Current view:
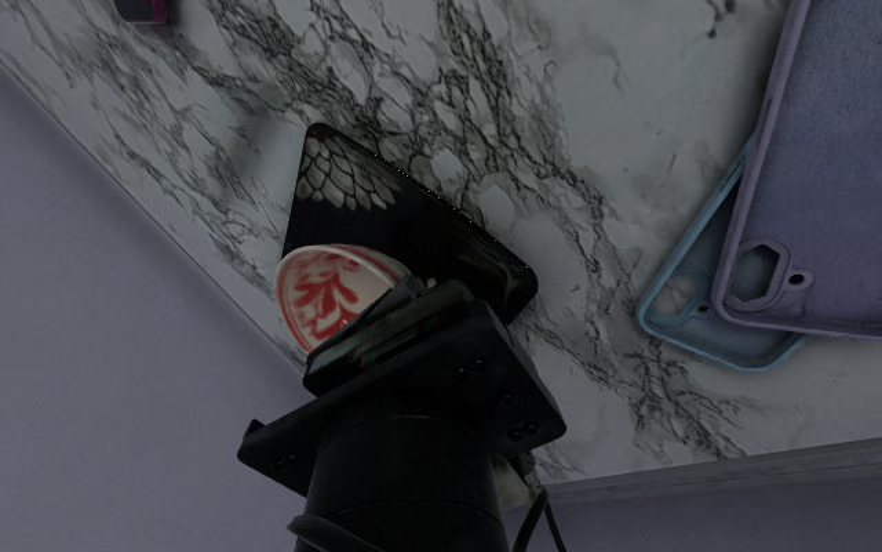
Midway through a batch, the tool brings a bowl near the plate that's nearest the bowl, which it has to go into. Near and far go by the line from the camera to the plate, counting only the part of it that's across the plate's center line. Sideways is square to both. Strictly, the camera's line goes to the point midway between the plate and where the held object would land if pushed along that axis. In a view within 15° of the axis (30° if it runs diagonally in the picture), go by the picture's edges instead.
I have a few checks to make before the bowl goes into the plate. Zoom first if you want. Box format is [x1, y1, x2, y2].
[270, 0, 790, 520]
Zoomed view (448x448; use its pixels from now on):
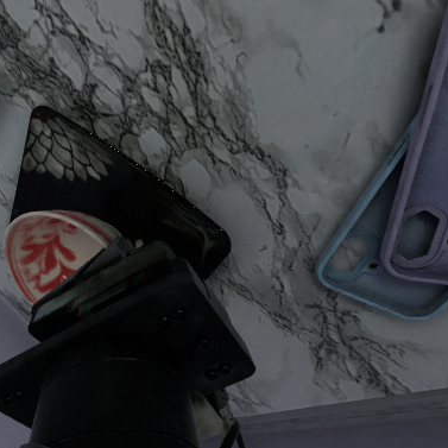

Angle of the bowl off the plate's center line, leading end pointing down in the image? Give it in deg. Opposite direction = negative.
-2

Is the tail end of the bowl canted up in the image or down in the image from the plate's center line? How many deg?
Down, 2 degrees

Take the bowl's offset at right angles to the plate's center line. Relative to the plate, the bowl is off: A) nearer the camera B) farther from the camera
A

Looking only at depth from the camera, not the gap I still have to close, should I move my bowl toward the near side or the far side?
Toward the far side.

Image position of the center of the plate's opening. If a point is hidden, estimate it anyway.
(94, 249)

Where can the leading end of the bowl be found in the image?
(103, 244)

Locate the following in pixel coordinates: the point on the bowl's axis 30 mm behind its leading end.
(85, 262)

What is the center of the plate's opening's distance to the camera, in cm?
28.6 cm

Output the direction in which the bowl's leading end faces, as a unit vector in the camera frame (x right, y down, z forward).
[0.39, -0.50, 0.78]

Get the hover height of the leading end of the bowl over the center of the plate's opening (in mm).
4 mm

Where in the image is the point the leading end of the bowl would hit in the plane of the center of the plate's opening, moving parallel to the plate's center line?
(105, 242)

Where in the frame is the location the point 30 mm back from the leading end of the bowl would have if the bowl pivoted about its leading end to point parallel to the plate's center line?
(84, 261)
